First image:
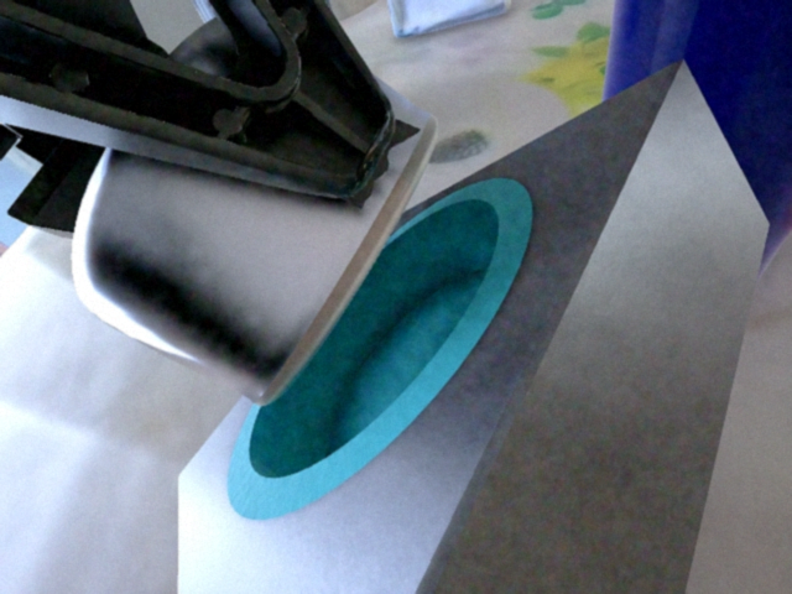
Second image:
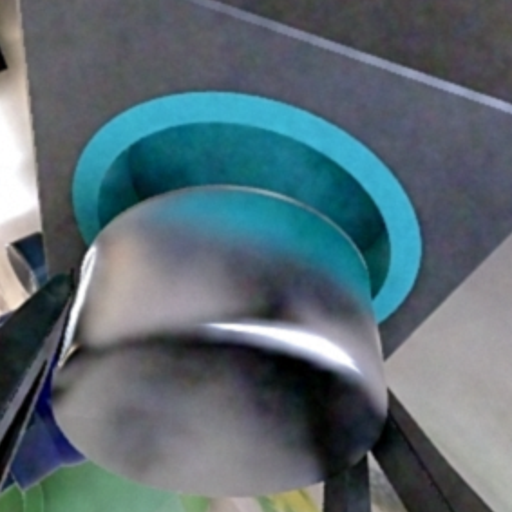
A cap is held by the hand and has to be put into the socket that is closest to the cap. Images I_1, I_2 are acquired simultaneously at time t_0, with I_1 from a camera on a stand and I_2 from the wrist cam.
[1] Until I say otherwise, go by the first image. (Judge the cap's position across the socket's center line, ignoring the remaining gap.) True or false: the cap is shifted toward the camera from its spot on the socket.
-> False

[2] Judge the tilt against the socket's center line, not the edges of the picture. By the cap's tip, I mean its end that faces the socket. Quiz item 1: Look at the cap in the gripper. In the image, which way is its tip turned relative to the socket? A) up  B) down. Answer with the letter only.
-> A

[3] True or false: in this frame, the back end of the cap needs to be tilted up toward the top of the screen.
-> True

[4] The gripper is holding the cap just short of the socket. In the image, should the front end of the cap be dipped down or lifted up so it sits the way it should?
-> down

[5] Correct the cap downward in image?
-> Yes

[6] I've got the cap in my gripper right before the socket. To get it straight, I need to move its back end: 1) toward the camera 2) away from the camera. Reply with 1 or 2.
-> 1
